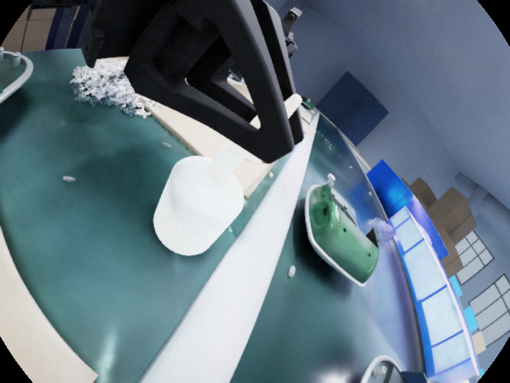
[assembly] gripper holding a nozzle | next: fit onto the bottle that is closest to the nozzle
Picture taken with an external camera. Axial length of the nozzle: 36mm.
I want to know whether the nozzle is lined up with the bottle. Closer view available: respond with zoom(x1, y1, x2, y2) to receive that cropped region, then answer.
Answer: zoom(190, 50, 320, 180)
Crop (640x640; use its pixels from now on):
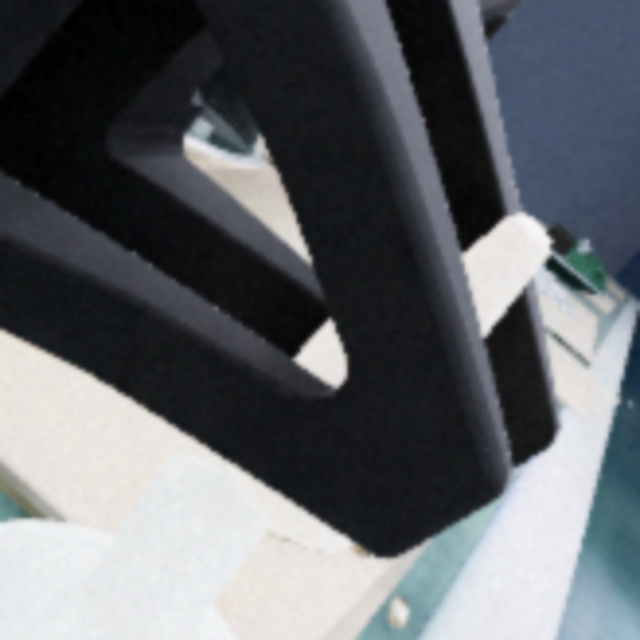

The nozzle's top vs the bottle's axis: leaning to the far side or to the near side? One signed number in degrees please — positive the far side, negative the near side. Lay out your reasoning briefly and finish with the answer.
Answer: If it were straight, the nozzle would be seen about 67° from end-on
It's seen about 59° from end-on
Its top leans 67 - 59 = 8° to the near side, so its lower end points to the far side
Final answer: -8

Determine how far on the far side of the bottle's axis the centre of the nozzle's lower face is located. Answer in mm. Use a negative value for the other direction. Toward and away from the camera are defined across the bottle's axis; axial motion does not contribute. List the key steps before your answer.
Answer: Lower end at (294, 484), bottle at (217, 496)
Gap along the axis ≈ 4.2 mm
Pushed straight on, it lands at (271, 514)
Its miss has a component of 18.1 px to the far side
Scale that way ≈ 4.18 px/mm
Offset = 18.1 / 4.18 = 4.3 mm
Final answer: 4.3

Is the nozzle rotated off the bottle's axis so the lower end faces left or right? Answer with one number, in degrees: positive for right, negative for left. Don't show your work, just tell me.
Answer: -4

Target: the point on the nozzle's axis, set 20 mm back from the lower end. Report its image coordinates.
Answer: (422, 352)

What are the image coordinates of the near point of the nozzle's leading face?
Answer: (267, 522)

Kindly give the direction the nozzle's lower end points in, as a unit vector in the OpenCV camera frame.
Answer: [-0.61, 0.51, 0.61]
